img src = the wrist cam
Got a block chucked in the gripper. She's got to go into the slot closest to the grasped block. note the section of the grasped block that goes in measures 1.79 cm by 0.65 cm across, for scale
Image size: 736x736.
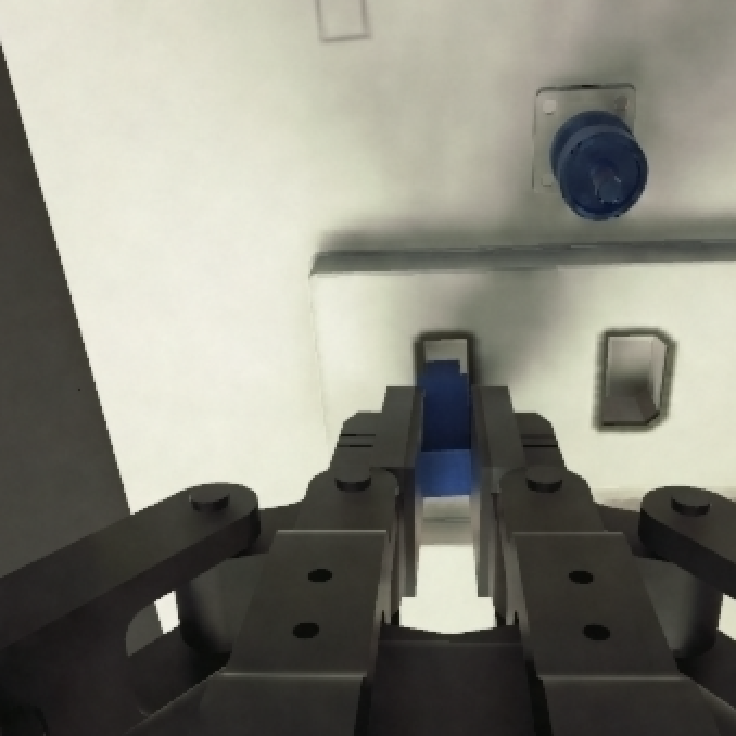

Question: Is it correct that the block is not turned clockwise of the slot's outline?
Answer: Yes
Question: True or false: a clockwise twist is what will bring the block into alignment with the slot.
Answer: True
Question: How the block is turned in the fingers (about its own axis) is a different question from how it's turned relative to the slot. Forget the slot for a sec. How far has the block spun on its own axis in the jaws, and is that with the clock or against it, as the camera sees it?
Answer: 5 degrees against the clock
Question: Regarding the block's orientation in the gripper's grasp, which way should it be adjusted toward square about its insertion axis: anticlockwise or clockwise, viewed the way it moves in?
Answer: Clockwise
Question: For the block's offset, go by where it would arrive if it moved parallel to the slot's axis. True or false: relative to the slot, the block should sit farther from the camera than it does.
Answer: False
